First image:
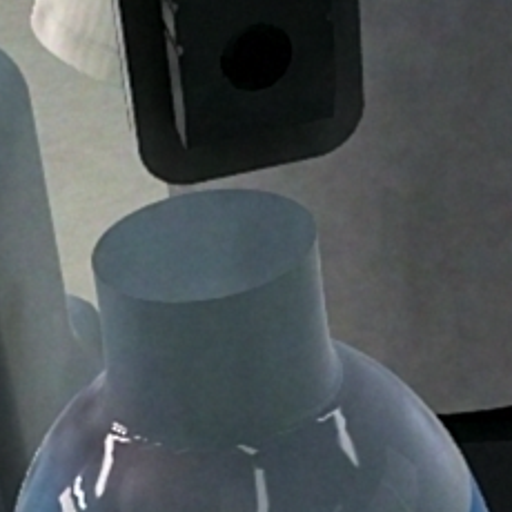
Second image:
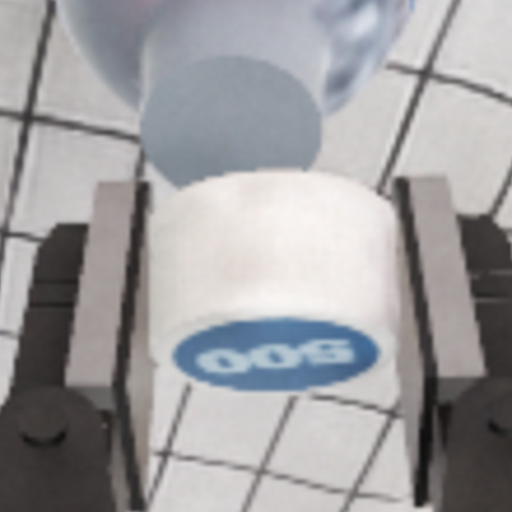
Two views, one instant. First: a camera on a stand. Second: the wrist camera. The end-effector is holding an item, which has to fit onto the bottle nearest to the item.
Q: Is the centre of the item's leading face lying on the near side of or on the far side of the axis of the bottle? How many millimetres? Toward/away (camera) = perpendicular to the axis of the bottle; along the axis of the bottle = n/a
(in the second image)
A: Near side, 0.2 mm
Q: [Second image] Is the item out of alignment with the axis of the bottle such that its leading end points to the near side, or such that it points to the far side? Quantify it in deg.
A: Near side, 24°
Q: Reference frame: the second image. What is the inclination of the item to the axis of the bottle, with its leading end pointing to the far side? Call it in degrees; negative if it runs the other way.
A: -24
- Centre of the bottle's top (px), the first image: (202, 242)
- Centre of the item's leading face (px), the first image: (171, 53)
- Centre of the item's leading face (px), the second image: (272, 229)
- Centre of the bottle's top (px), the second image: (231, 132)
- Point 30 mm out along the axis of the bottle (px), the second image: (229, 281)
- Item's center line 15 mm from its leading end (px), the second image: (275, 341)
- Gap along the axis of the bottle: 20.6 mm
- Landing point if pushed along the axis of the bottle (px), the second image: (270, 131)
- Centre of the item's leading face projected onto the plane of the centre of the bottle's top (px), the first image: (192, 221)
